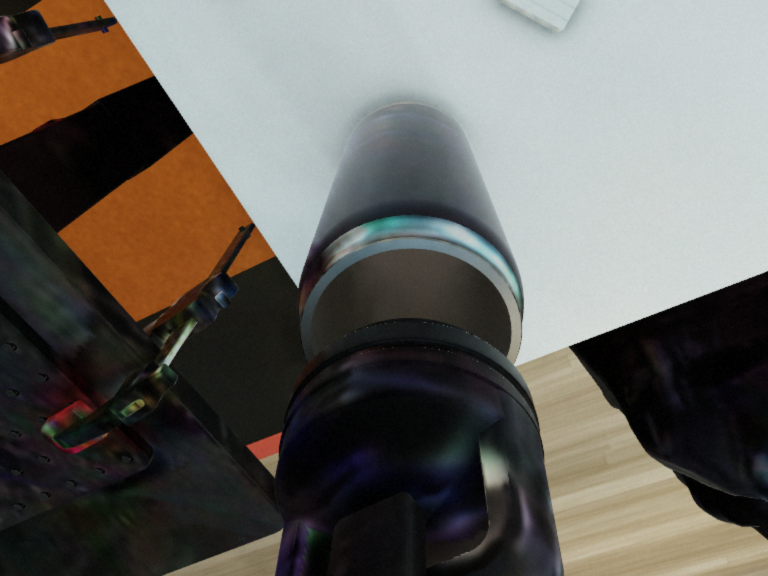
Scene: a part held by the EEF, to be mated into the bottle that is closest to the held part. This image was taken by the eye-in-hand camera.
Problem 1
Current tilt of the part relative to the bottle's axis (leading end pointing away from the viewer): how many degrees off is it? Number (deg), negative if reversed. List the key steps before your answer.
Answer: If it were straight, the part would be seen about 41° from end-on
It's seen about 40° from end-on
Its back end leans 41 - 40 = 1° toward the viewer, so its leading end points away from the viewer
Final answer: +1
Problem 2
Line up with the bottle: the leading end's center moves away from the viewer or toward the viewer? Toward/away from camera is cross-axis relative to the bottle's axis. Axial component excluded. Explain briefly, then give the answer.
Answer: Leading end at (410, 409), bottle at (410, 339)
Gap along the axis ≈ 21.5 mm
Pushed straight in, it lands at (409, 368)
Its miss has a component of 29.6 px away from the viewer
Scale that way ≈ 2.3 px/mm
Offset = 29.6 / 2.3 = 12.9 mm
Final answer: toward
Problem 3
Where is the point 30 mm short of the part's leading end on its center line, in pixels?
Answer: (409, 479)
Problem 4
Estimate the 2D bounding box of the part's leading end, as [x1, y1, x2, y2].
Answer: [305, 318, 517, 485]
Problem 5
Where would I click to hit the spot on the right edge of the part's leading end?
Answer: (517, 409)
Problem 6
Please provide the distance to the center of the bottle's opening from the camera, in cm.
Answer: 19.6 cm
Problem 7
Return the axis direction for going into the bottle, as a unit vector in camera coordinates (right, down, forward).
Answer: [0.03, -0.49, 0.87]
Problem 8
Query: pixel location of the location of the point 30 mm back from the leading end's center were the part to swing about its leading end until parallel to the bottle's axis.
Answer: (411, 481)
